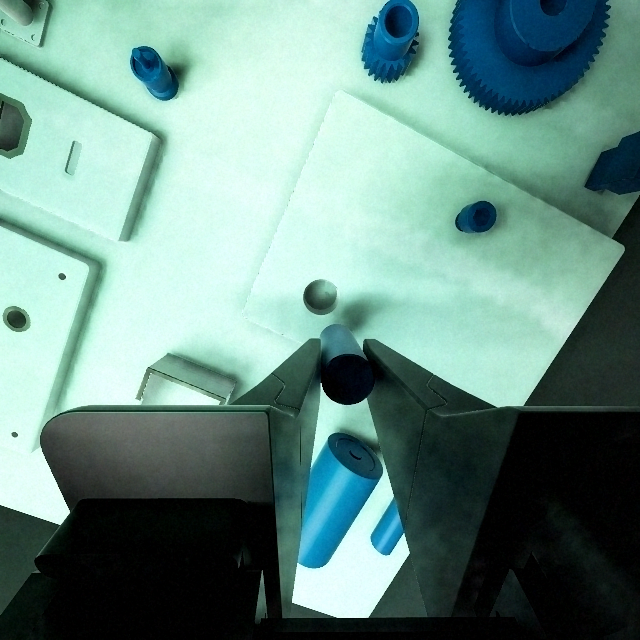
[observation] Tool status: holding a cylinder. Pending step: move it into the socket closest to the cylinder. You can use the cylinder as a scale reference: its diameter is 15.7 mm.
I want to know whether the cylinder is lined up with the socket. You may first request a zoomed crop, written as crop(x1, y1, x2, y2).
crop(250, 250, 420, 420)
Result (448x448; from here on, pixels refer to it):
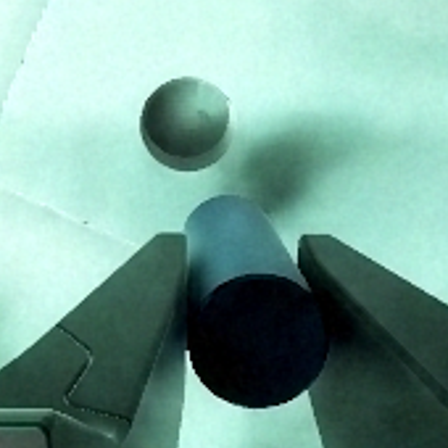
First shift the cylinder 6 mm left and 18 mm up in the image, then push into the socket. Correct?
Not yet. Tilt the cylinder's tail end 3° down in the image, pivoting on its leading end. Then make that move, and slide it straight in.
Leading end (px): (227, 239)
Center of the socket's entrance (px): (188, 124)
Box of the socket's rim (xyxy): [140, 77, 235, 171]
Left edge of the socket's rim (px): (140, 124)
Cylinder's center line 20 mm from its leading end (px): (237, 271)
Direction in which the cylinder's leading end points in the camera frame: [-0.02, -0.17, 0.99]
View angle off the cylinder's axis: 14°
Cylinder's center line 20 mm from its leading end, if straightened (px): (238, 278)
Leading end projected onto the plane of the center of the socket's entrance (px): (223, 223)
